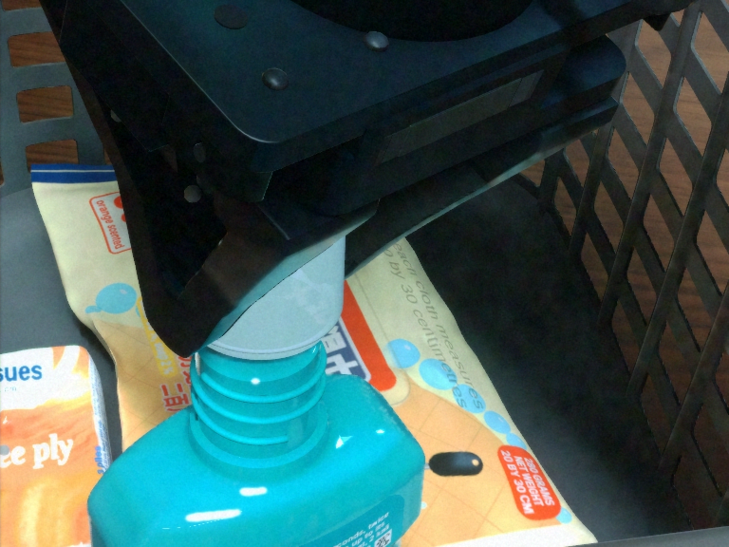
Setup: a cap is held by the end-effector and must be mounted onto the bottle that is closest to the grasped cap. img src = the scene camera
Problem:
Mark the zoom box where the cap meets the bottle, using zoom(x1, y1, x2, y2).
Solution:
zoom(140, 220, 350, 430)
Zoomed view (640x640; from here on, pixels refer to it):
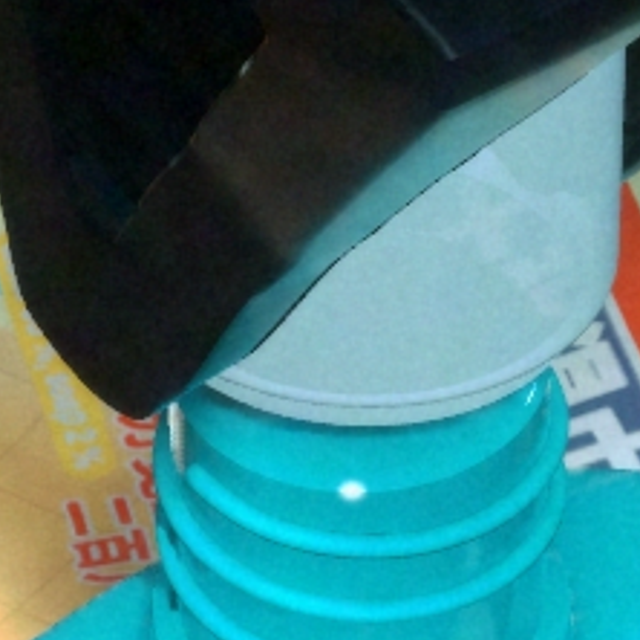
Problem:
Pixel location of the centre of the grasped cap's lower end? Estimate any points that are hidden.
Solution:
(362, 286)
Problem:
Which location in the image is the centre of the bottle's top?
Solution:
(359, 344)
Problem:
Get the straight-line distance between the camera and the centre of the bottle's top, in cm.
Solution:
33.7 cm
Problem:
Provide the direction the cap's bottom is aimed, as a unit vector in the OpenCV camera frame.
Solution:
[-0.06, 0.81, 0.58]
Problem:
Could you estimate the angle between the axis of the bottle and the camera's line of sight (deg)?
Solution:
46
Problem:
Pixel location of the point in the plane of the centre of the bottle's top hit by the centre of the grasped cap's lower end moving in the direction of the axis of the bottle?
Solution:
(363, 318)
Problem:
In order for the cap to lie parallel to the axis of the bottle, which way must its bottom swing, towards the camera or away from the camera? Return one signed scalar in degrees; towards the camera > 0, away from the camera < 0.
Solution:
-5
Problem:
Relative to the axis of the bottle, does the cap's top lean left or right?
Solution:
Right
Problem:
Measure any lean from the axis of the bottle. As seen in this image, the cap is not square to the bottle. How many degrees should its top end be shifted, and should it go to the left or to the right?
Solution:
2 degrees, to the left
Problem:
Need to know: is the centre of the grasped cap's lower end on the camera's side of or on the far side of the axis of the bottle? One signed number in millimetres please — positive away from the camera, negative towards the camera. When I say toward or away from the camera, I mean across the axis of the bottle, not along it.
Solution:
3
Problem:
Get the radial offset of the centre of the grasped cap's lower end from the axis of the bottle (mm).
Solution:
3
